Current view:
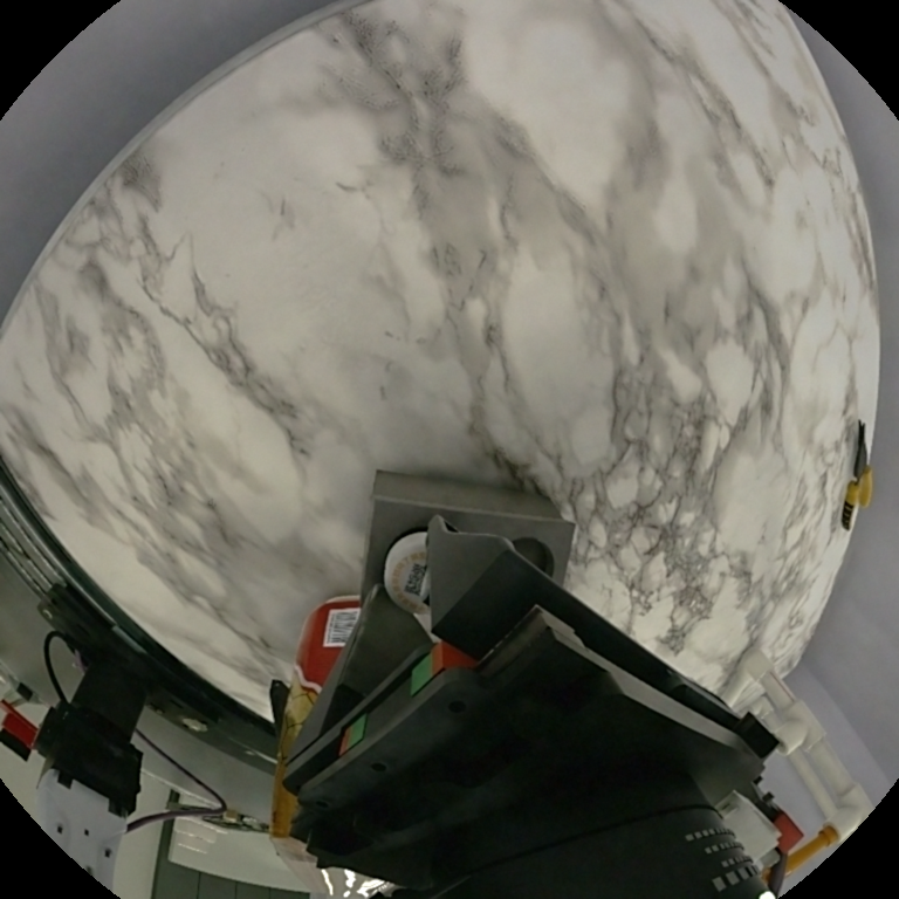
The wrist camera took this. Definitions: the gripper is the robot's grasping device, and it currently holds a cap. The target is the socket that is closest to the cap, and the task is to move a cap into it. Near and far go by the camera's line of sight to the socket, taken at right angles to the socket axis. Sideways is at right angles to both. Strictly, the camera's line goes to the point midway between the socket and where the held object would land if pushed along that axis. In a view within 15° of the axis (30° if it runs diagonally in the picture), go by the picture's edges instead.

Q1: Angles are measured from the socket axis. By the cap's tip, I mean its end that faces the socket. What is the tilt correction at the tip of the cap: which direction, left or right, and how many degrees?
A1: Left, 11.4°
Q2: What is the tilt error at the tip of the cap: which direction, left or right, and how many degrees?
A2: Right, 11.4°
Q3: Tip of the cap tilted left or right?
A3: Right
